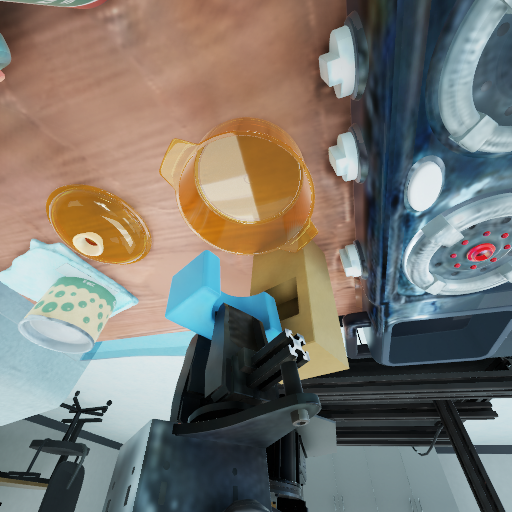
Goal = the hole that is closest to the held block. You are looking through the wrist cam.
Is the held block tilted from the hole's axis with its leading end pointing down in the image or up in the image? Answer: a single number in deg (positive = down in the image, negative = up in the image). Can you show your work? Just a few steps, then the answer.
Leading end at (261, 327)
50 mm back along its center line: (205, 293)
If it were straight, that would be at (206, 288)
The difference has a component of 4.0 px down in the image
At about 1.81 px/mm, that's 4.0 / 1.81 = 2.2 mm
Its tail end leans asin(2.2 / 50) = 3° that way, so its leading end points up in the image
Answer: -3

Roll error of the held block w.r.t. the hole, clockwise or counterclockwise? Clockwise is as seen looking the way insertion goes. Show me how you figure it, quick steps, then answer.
Across its leading end, its midline runs from (244, 337) to (279, 316)
Matched to the hole, that would run from (244, 333) to (280, 320)
So it's rolled about 10° counterclockwise
Answer: Counterclockwise

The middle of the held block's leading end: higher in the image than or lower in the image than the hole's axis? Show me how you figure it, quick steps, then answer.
Leading end at (261, 327), hole at (277, 302)
Gap along the axis ≈ 2.3 mm
Pushed straight in, it lands at (263, 328)
Its miss has a component of 29.3 px down in the image
Scale that way ≈ 1.46 px/mm
Offset = 29.3 / 1.46 = 20.1 mm
Answer: Lower

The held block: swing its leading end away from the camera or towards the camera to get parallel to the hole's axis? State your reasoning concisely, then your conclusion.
Leading end at (261, 327)
50 mm back along its center line: (205, 293)
If it were straight, that would be at (206, 288)
The difference has a component of 1.8 px towards the camera
At about 0.8 px/mm, that's 1.8 / 0.8 = 2.2 mm
Its tail end leans asin(2.2 / 50) = 3° that way, so its leading end points away from the camera
Answer: Towards
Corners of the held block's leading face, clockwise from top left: (243, 319), (275, 299), (284, 336), (246, 357)
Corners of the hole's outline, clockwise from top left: (260, 293), (296, 276), (299, 313), (258, 329)
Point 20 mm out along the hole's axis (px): (259, 287)
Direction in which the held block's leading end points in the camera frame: [0.64, 0.54, 0.55]
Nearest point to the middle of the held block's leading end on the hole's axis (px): (275, 300)
